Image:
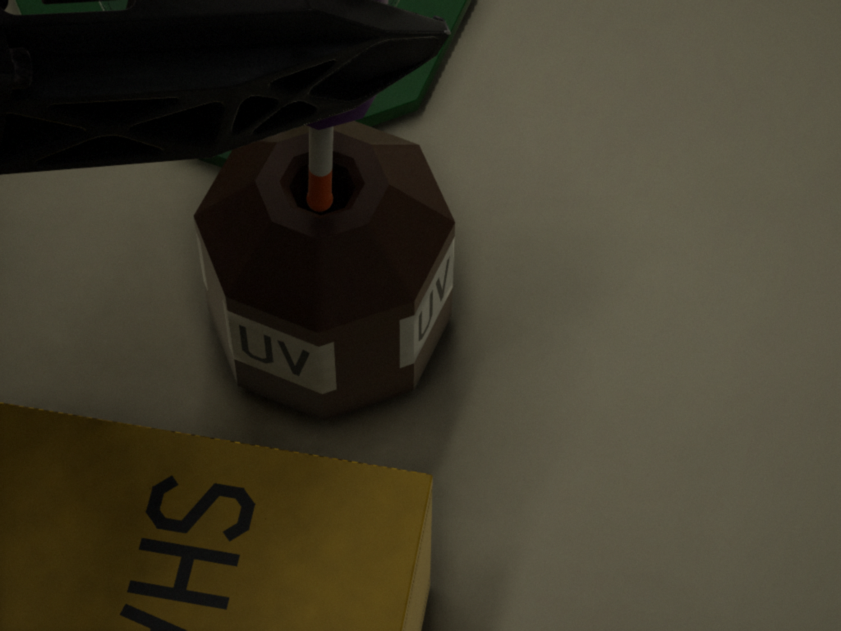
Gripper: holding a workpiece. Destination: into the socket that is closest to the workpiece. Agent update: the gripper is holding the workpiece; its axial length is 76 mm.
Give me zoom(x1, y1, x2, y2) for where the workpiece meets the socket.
zoom(220, 110, 450, 340)
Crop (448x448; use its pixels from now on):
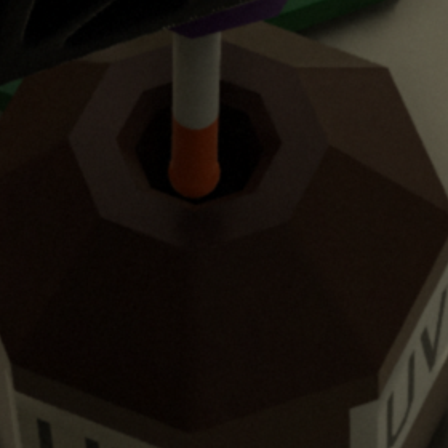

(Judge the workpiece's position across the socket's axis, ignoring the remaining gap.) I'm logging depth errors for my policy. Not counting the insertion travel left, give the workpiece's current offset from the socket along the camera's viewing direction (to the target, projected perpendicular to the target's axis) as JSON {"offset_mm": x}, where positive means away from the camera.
{"offset_mm": -6.4}

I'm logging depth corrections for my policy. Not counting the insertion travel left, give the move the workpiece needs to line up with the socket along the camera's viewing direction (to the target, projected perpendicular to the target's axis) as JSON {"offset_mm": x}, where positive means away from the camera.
{"offset_mm": 6.4}

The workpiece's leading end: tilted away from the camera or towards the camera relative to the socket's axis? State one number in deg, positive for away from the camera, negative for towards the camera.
0

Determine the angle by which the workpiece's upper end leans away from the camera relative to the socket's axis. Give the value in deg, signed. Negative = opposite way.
0

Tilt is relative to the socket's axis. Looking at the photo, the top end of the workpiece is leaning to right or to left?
right

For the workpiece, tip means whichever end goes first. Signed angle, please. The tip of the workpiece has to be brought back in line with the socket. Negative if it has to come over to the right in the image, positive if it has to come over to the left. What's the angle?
-3°
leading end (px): (193, 186)
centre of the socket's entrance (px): (198, 141)
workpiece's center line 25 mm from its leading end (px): (197, 23)
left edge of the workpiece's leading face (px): (169, 187)
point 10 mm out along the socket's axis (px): (195, 79)
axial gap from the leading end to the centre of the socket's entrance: 2.5 mm
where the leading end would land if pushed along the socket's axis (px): (194, 201)
